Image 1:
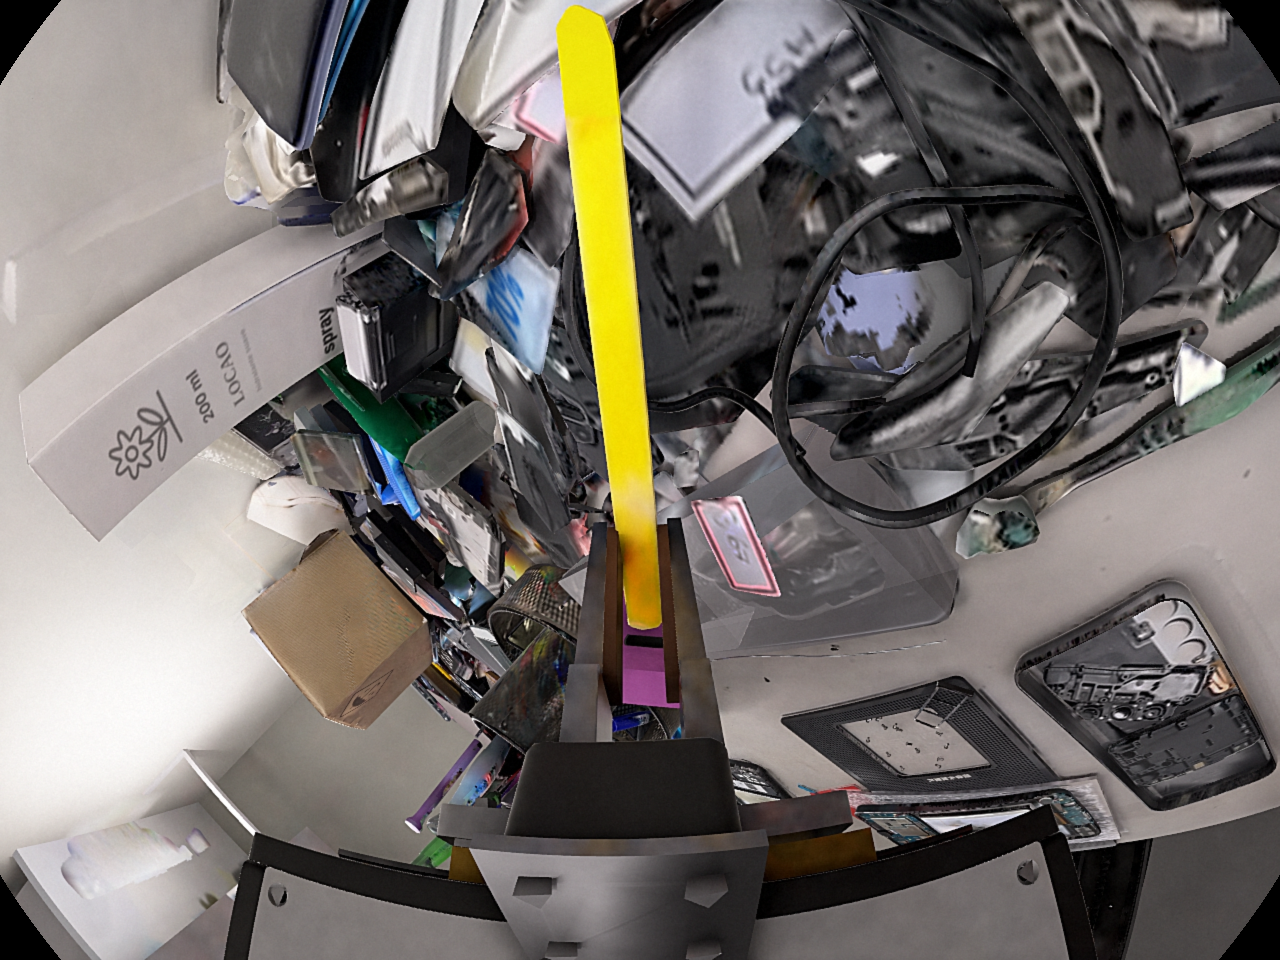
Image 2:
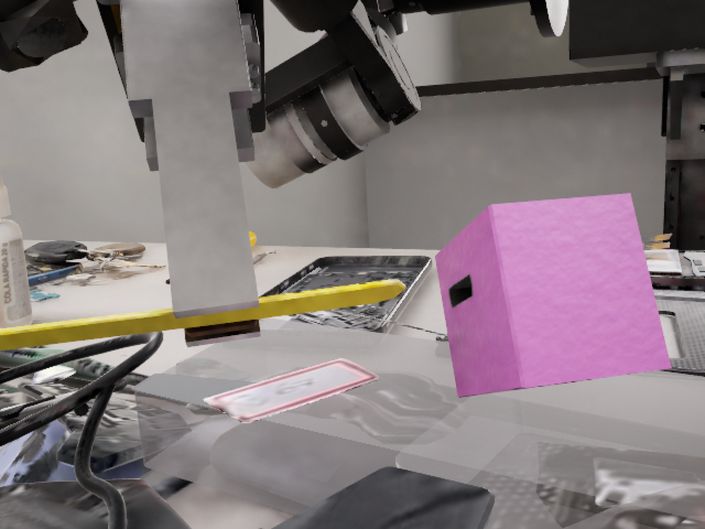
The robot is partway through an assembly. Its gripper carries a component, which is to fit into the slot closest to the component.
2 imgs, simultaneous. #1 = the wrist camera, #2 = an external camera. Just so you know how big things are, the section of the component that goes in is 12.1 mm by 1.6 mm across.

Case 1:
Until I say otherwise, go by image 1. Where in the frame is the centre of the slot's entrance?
(646, 641)
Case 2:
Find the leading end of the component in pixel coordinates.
(646, 628)
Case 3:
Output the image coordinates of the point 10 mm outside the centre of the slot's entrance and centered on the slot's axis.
(644, 626)
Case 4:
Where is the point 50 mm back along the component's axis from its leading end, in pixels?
(634, 523)
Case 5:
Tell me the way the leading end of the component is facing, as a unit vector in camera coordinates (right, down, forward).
[0.07, 0.76, 0.64]
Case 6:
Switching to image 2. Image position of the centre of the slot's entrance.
(460, 291)
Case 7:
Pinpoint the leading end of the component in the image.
(404, 288)
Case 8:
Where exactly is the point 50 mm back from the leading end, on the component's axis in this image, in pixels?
(169, 316)
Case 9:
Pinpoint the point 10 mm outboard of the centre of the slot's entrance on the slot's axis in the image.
(416, 296)
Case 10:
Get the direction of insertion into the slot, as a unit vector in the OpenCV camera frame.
[0.98, -0.09, 0.18]
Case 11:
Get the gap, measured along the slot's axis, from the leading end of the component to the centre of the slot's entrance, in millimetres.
12.0 mm
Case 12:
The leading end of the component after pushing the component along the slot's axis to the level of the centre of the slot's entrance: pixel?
(457, 283)
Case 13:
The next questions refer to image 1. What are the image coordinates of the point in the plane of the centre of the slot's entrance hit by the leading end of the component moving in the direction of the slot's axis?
(648, 647)
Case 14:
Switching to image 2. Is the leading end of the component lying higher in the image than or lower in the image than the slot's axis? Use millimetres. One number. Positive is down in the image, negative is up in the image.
-2.0
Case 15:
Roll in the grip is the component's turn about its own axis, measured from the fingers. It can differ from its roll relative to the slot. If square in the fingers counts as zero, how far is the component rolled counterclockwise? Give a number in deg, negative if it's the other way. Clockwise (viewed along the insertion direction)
-2
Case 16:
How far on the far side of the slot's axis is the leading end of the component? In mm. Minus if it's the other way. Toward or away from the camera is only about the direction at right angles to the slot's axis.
1.4
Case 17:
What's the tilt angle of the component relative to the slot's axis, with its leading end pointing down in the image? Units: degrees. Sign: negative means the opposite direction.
-1
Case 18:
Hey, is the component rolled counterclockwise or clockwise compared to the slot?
counterclockwise
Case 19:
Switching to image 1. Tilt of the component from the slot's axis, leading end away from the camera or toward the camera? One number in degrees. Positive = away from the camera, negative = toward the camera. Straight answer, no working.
-1
